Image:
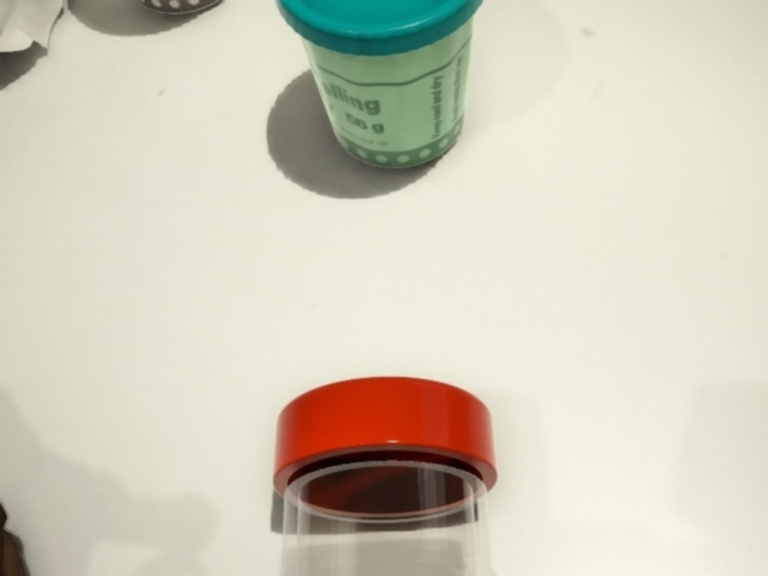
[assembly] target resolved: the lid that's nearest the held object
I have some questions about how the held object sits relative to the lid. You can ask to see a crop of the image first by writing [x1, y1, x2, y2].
[200, 226, 550, 576]
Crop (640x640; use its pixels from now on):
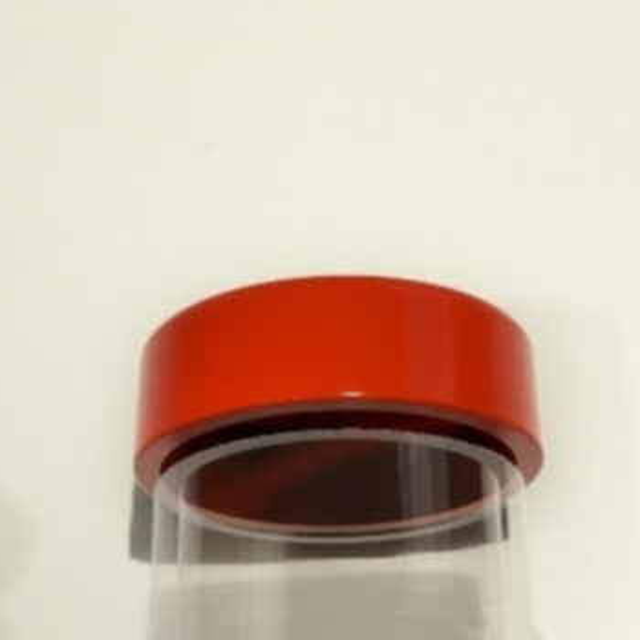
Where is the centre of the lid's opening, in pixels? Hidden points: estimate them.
(338, 471)
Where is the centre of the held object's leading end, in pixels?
(339, 489)
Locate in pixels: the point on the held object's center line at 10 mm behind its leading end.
(340, 587)
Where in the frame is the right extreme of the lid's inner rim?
(518, 468)
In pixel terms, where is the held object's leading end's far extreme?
(340, 540)
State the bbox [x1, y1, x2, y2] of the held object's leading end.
[155, 428, 523, 539]
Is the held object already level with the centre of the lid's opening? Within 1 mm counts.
no
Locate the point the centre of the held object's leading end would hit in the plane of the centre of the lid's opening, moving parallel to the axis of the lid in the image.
(338, 453)
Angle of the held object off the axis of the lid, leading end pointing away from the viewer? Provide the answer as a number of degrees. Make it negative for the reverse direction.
0
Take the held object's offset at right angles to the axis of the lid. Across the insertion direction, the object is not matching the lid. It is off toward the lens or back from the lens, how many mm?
Toward the lens, 5.9 mm.
